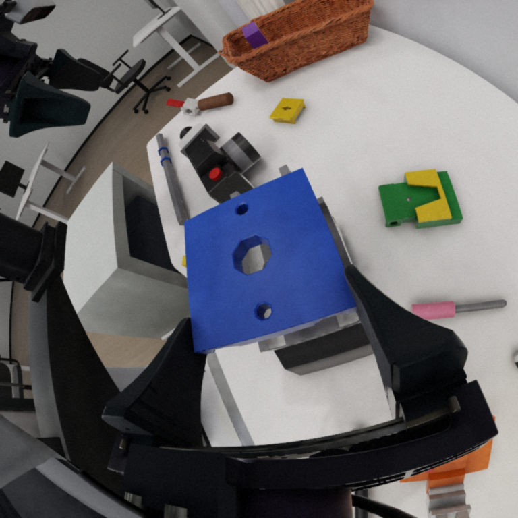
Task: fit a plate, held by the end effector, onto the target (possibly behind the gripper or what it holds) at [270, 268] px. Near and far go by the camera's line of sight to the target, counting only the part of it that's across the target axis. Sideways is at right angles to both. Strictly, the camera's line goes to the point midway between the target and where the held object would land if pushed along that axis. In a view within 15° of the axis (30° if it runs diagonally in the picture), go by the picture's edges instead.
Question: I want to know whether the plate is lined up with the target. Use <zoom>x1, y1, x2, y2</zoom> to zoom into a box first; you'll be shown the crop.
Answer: <zoom>190, 160, 470, 440</zoom>
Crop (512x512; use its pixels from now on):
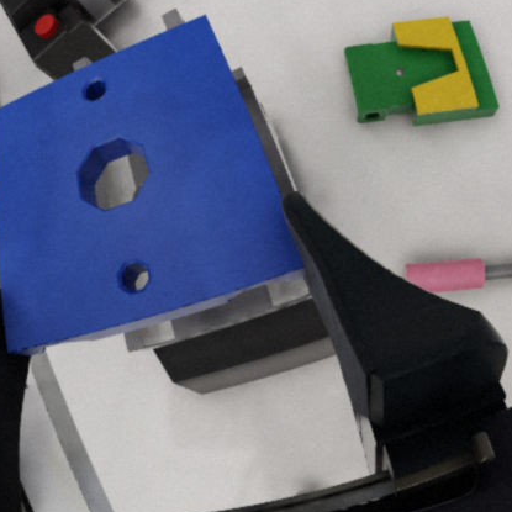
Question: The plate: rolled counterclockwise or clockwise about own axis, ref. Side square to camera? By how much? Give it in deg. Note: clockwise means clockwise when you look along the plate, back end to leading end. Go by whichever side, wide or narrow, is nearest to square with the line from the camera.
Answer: Clockwise, 30°
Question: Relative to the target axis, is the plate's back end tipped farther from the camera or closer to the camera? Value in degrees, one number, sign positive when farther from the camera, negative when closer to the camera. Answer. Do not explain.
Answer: -1
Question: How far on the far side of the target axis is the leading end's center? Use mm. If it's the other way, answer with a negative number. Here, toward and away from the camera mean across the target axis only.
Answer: 0
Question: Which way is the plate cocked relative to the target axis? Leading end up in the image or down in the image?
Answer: Down
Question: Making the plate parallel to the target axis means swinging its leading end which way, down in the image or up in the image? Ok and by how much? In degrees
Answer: Up, 7°
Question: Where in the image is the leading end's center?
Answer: (127, 187)
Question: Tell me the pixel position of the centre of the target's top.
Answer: (147, 198)
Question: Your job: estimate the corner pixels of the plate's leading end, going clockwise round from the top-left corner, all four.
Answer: (6, 127), (214, 36), (307, 276), (30, 355)
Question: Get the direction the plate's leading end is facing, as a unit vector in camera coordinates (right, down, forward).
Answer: [0.39, 0.38, 0.84]
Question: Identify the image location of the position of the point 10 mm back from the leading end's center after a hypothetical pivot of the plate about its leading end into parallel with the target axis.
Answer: (112, 178)
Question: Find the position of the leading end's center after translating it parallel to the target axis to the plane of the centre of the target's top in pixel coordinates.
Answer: (146, 198)
